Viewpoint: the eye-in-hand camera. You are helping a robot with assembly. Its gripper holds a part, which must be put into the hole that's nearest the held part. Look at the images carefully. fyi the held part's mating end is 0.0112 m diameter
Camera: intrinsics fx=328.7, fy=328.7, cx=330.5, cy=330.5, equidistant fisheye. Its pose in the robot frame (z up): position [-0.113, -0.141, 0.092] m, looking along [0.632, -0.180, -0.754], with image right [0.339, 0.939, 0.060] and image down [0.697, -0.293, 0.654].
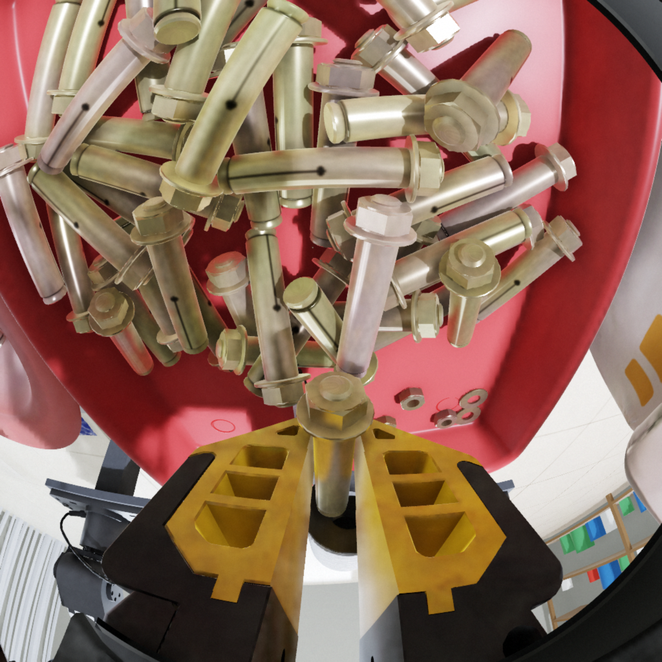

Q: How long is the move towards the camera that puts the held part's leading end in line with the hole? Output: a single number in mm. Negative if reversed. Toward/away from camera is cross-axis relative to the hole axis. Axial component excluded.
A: 1.3
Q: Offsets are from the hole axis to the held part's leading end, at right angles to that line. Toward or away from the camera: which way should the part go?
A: Toward the camera
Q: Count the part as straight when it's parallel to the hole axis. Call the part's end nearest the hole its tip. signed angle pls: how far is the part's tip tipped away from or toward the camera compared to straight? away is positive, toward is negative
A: -8°
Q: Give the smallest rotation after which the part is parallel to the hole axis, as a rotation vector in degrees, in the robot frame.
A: [3, 7, 1]
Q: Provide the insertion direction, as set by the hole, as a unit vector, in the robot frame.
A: [0.94, -0.34, 0.00]
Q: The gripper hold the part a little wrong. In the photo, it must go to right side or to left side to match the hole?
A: Right side
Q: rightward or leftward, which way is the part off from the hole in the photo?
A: leftward
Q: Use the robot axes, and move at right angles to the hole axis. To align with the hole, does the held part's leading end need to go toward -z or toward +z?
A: +z
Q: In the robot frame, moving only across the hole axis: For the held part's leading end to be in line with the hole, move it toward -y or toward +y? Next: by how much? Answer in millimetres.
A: +y, 5.6 mm
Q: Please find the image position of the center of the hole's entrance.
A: (348, 509)
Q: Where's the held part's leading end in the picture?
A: (331, 504)
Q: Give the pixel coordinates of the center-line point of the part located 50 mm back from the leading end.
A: (335, 414)
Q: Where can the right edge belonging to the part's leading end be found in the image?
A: (346, 505)
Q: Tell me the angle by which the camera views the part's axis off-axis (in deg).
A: 26 degrees
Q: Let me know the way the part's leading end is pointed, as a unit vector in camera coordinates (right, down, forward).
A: [-0.01, 0.84, 0.55]
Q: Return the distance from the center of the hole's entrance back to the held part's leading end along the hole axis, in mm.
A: 0.7 mm
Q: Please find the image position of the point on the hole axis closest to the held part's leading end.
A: (348, 509)
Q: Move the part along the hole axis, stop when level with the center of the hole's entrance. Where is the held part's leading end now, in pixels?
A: (331, 505)
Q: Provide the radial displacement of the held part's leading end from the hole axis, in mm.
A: 6.4 mm
